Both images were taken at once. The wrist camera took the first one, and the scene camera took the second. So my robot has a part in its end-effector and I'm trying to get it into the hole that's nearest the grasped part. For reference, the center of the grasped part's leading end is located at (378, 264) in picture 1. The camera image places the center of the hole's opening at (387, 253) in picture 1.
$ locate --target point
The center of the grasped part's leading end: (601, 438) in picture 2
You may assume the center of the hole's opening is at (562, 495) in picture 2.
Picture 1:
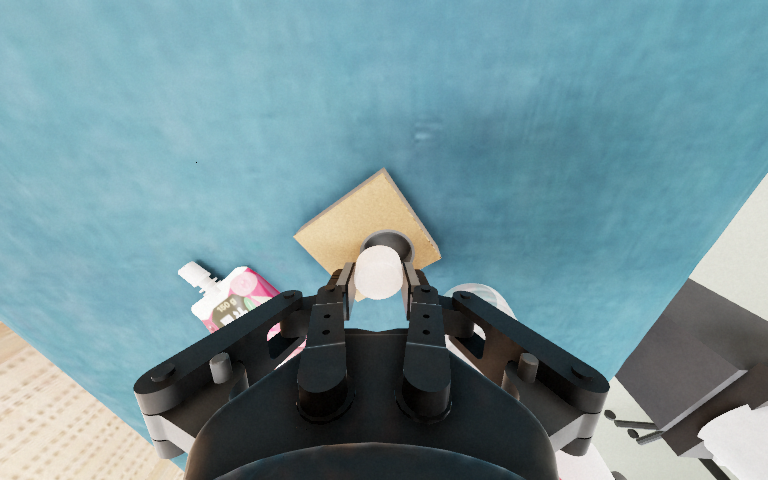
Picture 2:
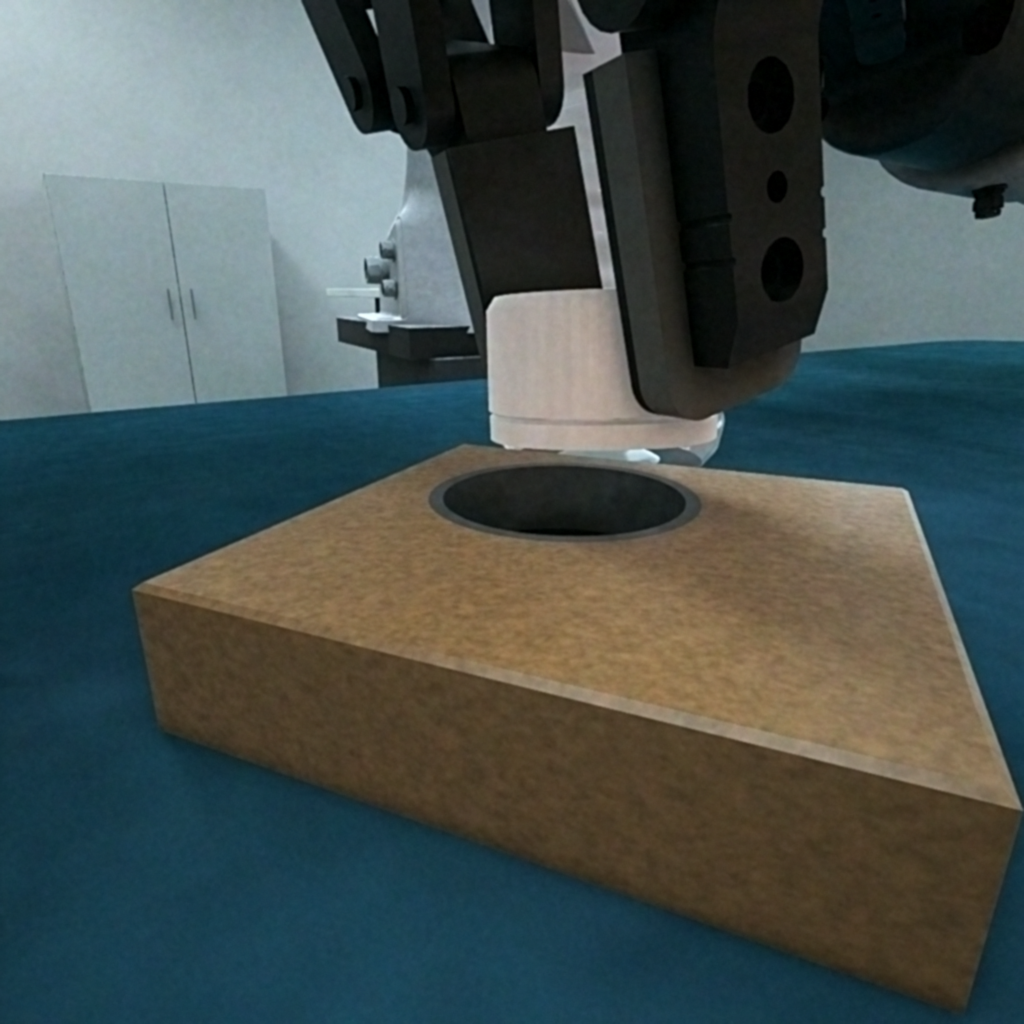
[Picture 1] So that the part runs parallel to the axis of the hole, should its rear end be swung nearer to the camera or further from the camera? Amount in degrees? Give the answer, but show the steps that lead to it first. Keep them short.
Leading end at (378, 264)
20 mm back along its center line: (378, 281)
If it were straight, that would be at (376, 281)
The difference has a component of 0.0 px further from the camera
At about 1.21 px/mm, that's 0.0 / 1.21 = 0.0 mm
Its rear end leans asin(0.0 / 20) = 0° that way
Answer: 0°
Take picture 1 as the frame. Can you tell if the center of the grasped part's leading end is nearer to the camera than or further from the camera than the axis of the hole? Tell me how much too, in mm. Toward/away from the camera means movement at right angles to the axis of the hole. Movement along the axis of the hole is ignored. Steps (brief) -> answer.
Picture 1: leading end at (378, 264), hole at (387, 253)
Picture 2: leading end at (601, 438), hole at (562, 495)
Let g be the gap along the axis, d the offset away from picture 1's camera, and s the offset to the right in picture 1
s ≈ -5.7 mm
In picture 1 it looks 7.7 mm out along the axis: 0.53 g + 0.85 d + 0.03 s = 7.7
In picture 2 it looks 8.5 mm out along the axis: 0.96 g + 0.15 d + 0.25 s = 8.5
Solving: g = 9.9 mm, d = 3.1 mm
Answer: Further, 3.1 mm
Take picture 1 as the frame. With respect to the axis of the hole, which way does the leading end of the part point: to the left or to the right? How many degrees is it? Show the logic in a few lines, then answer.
Leading end at (378, 264)
20 mm back along its center line: (378, 281)
If it were straight, that would be at (376, 281)
The difference has a component of 2.0 px to the right
At about 1.54 px/mm, that's 2.0 / 1.54 = 1.3 mm
Its rear end leans asin(1.3 / 20) = 4° that way, so its leading end points to the left
Answer: Left, 4°
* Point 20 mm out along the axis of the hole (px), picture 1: (386, 269)
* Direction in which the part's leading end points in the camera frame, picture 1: [-0.02, -0.48, 0.87]
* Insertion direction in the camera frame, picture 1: [0.04, -0.48, 0.88]
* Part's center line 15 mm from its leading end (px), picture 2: (602, 333)
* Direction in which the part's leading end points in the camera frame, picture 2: [0.03, 0.97, 0.26]
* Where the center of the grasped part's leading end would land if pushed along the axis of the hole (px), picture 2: (598, 502)
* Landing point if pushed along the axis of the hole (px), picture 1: (379, 256)
